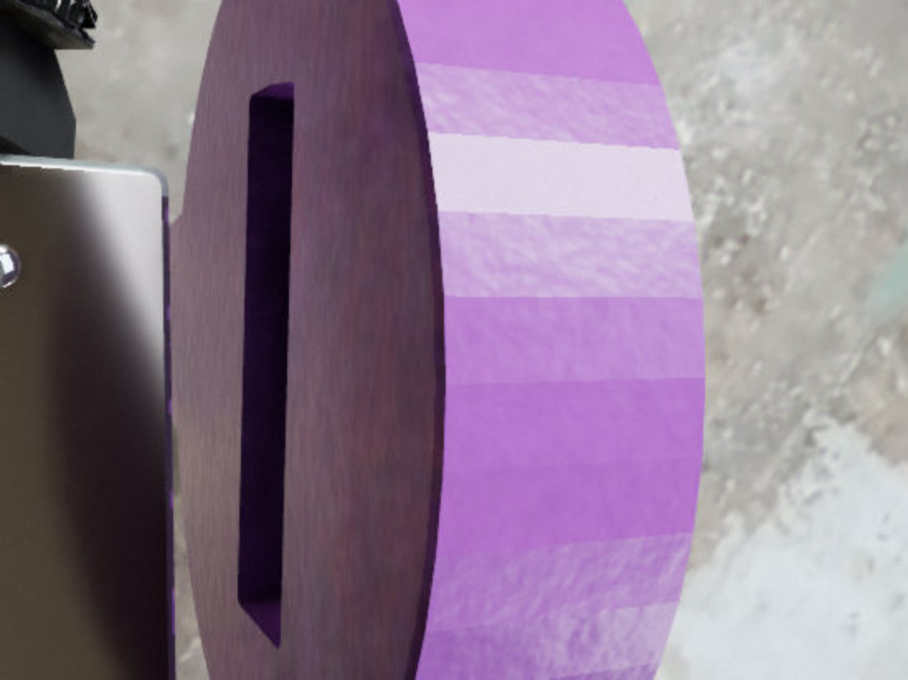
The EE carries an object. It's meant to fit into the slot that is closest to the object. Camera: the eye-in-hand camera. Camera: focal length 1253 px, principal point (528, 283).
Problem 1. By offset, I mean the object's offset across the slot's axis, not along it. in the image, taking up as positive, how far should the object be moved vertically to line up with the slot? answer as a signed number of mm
+12.1 mm
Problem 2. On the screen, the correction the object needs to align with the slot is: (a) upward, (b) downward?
(a) upward
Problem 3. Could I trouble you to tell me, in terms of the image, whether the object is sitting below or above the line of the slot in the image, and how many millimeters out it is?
Below, 12.1 mm
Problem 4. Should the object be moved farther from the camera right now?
No
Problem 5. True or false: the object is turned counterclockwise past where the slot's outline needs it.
True
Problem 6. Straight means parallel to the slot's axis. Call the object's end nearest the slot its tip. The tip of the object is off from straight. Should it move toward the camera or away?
toward
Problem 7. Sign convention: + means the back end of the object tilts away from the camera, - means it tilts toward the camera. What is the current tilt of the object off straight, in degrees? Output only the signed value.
-12
